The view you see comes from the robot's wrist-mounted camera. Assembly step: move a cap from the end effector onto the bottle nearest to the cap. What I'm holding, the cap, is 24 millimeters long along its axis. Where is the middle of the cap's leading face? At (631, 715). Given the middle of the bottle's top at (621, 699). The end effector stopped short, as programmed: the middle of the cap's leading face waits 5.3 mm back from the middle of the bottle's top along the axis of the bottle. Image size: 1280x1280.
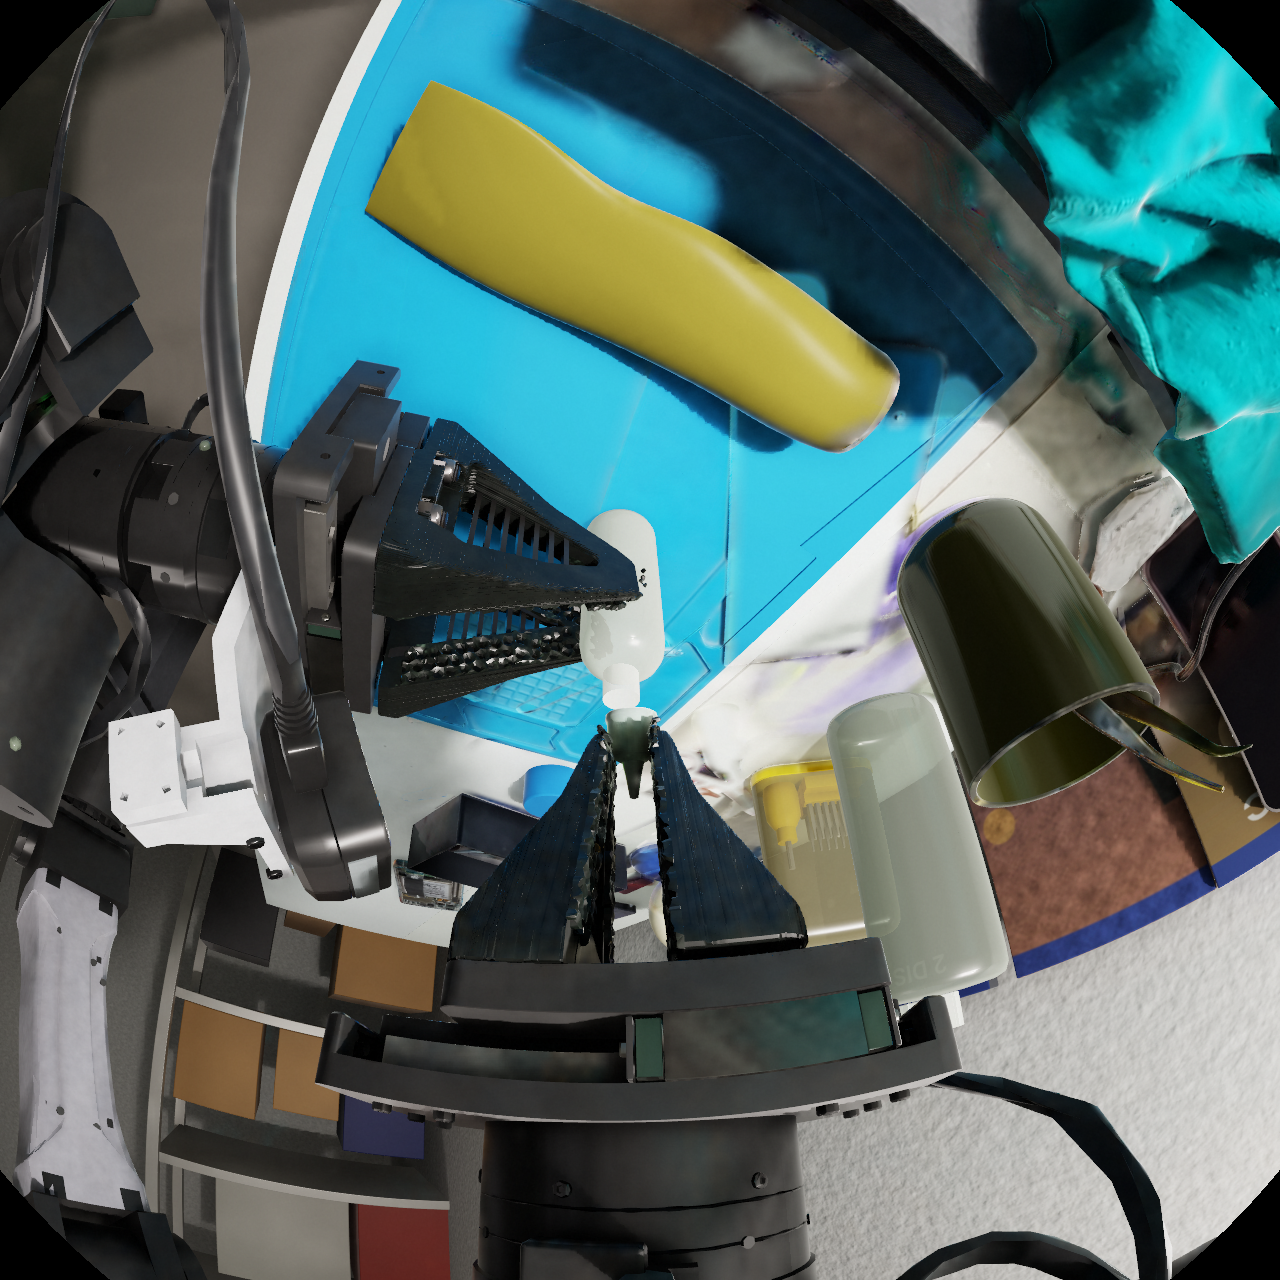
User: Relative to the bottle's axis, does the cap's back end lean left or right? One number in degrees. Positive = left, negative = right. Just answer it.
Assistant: -0.7
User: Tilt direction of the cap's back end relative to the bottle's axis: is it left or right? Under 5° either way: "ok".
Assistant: ok
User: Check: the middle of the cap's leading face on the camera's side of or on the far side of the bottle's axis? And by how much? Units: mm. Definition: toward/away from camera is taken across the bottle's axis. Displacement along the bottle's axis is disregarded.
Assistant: 0.6 mm to the far side
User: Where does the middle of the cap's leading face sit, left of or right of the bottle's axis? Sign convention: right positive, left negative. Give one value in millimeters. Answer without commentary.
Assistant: 2.8
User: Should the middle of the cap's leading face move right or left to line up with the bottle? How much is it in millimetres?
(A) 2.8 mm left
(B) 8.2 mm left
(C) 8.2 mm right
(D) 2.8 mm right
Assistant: A
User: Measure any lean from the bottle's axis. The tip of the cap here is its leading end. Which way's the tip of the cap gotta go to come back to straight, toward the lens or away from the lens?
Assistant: Away
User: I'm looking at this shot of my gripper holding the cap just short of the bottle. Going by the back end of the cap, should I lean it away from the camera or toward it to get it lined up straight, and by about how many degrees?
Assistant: Toward the camera, 14.1°
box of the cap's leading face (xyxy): [605, 706, 657, 724]
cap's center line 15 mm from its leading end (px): (633, 766)
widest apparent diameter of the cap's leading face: 52 px
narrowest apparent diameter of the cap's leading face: 17 px
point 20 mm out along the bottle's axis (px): (622, 760)
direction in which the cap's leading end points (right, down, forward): [-0.04, -0.89, 0.45]
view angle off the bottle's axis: 54.7°
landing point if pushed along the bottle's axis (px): (630, 700)
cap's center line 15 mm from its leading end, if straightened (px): (632, 761)
